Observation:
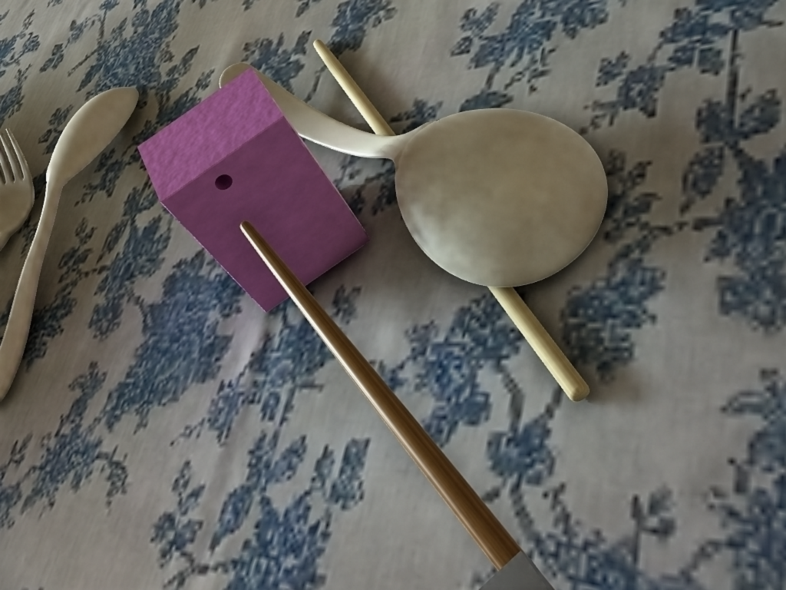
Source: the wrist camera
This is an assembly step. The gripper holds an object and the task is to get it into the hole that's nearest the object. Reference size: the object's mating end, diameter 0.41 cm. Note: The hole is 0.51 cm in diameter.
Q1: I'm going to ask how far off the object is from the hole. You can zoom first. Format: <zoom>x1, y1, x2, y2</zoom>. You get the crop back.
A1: <zoom>180, 120, 330, 270</zoom>
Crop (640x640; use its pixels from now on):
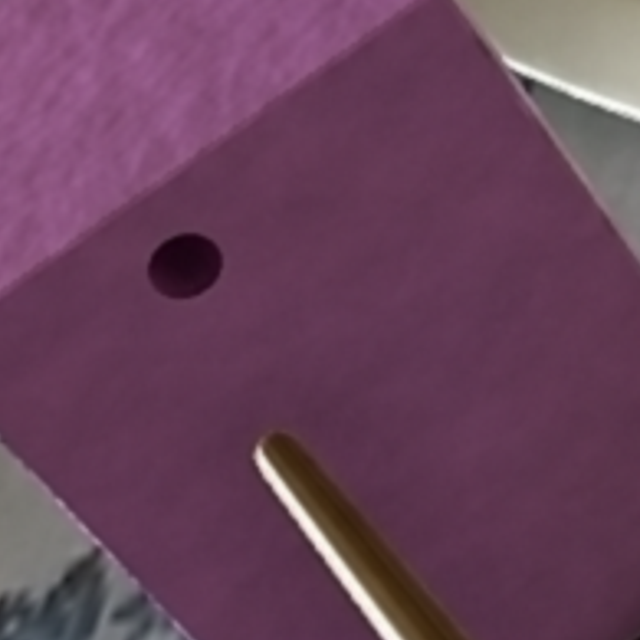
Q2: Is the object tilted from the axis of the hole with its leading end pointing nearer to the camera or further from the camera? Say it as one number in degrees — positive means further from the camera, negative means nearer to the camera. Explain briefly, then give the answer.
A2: Leading end at [271, 445]
10 mm back along its center line: [345, 538]
If it were straight, that would be at [319, 538]
The difference has a component of 12.3 px further from the camera
At about 12.66 px/mm, that's 12.3 / 12.66 = 1.0 mm
Its rear end leans asin(1.0 / 10) = 6° that way, so its leading end points nearer to the camera
=> -6
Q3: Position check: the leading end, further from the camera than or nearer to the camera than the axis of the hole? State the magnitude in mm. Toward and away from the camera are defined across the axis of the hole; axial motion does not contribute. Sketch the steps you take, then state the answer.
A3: Leading end at [271, 445], hole at [185, 266]
Gap along the axis ≈ 24.8 mm
Pushed straight in, it lands at [163, 236]
Its miss has a component of 36.9 px nearer to the camera
Scale that way ≈ 12.4 px/mm
Offset = 36.9 / 12.4 = 3.0 mm
=> Nearer, 3.0 mm
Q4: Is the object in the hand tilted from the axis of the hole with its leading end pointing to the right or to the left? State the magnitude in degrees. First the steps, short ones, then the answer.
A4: Leading end at [271, 445]
10 mm back along its center line: [345, 538]
If it were straight, that would be at [319, 538]
The difference has a component of 23.0 px to the right
At about 16.63 px/mm, that's 23.0 / 16.63 = 1.4 mm
Its rear end leans asin(1.4 / 10) = 8° that way, so its leading end points to the left
=> Left, 8 degrees
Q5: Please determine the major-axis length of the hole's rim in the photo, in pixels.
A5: 77 px
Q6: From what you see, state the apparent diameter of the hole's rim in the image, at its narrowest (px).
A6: 63 px
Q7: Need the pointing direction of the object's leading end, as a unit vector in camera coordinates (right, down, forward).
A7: [-0.54, -0.61, 0.58]
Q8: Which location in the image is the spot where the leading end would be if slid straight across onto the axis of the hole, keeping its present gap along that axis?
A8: [293, 476]
